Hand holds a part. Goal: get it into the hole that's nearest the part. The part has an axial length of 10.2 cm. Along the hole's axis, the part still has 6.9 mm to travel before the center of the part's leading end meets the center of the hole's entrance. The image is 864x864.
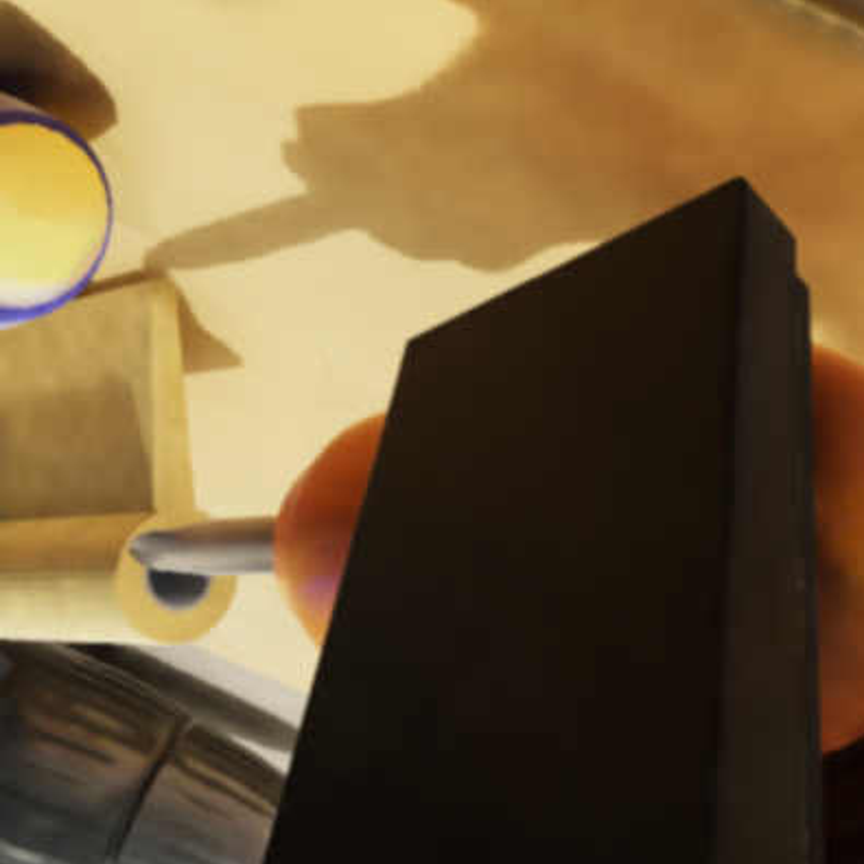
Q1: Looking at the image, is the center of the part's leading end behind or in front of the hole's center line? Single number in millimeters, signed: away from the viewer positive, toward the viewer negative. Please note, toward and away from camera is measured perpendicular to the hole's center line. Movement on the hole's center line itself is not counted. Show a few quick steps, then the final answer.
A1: Leading end at (131, 547), hole at (179, 575)
Gap along the axis ≈ 6.9 mm
Pushed straight in, it lands at (100, 548)
Its miss has a component of 80.5 px toward the viewer
Scale that way ≈ 8.2 px/mm
Offset = 80.5 / 8.2 = 9.8 mm
Answer: -9.8
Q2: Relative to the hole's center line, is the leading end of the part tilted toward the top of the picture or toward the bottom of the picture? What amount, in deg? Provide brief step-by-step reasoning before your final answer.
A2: Leading end at (131, 547)
50 mm back along its center line: (418, 545)
If it were straight, that would be at (417, 536)
The difference has a component of 8.7 px toward the bottom of the picture
At about 11.63 px/mm, that's 8.7 / 11.63 = 0.7 mm
Its back end leans asin(0.7 / 50) = 1° that way, so its leading end points toward the top of the picture
Answer: 1 deg up
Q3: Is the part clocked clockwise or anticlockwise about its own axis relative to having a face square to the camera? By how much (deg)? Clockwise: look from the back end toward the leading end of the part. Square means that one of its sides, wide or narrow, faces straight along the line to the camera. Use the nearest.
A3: 8 deg anticlockwise
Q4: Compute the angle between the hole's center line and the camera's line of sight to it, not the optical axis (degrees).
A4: 30
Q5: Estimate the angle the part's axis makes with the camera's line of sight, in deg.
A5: 28
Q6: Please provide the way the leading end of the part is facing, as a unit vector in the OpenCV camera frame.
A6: [-0.74, 0.14, 0.65]
